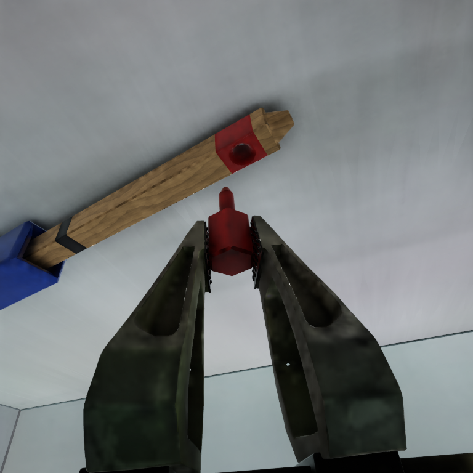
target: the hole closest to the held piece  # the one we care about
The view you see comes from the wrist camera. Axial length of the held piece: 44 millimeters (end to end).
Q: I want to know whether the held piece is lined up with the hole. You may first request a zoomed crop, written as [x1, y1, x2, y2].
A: [160, 130, 290, 260]
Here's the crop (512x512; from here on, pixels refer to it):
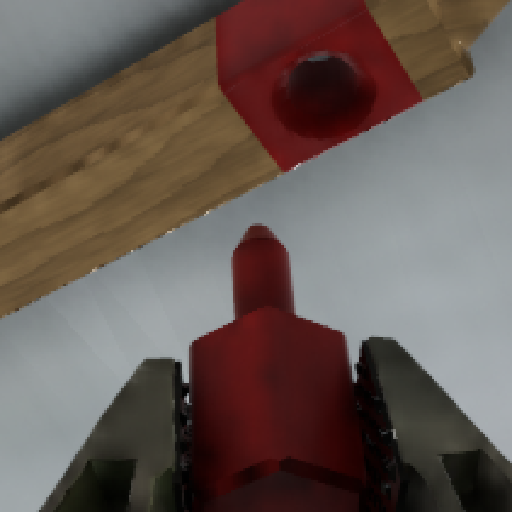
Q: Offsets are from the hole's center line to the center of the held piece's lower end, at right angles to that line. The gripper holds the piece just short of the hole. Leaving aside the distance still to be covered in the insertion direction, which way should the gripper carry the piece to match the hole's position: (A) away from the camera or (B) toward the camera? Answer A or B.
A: B
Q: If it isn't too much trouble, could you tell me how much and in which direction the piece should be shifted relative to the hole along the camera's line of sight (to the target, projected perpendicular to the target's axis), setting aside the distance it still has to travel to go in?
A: 10.1 mm toward the camera
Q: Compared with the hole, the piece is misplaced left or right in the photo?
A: Left
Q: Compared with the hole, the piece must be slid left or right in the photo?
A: Right
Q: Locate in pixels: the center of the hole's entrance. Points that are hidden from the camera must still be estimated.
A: (323, 96)
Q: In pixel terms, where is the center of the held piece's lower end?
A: (258, 232)
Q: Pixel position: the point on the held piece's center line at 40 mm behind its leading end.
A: (279, 493)
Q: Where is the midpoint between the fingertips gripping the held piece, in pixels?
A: (271, 386)
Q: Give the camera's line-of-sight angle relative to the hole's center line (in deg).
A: 35°
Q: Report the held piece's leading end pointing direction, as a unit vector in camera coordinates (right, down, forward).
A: [-0.07, -0.75, 0.66]
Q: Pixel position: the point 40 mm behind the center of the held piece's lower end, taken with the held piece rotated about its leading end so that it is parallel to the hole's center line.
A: (276, 497)
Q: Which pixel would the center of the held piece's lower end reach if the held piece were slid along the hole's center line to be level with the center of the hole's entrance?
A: (253, 170)
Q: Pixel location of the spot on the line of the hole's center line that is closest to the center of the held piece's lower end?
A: (331, 157)
